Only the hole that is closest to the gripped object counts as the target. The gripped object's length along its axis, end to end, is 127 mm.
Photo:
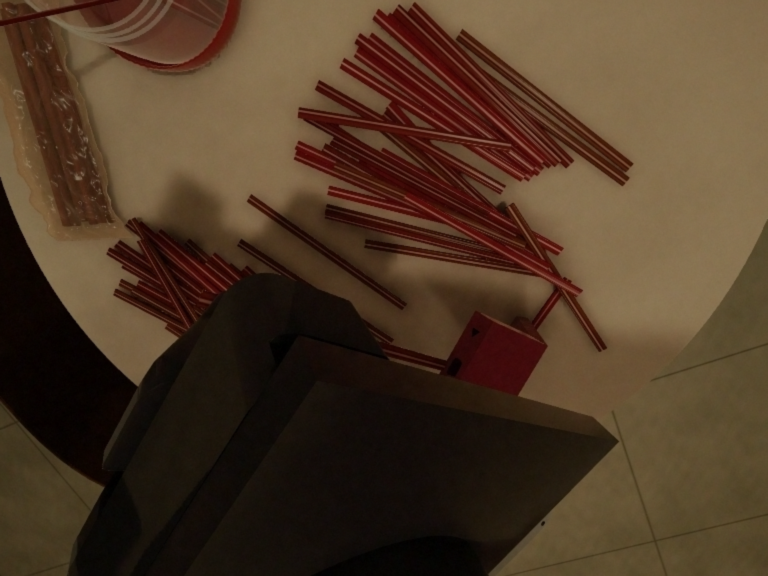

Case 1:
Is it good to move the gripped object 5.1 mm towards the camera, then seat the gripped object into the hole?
Yes. It's already straight, so go ahead.
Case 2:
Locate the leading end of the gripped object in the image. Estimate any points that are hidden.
(444, 365)
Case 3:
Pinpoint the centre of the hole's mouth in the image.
(454, 367)
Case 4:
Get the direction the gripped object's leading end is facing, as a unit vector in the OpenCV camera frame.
[0.74, 0.30, 0.61]
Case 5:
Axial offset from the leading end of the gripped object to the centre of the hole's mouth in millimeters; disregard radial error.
1.9 mm
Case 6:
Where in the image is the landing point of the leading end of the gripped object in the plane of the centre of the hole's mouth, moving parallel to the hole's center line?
(446, 366)
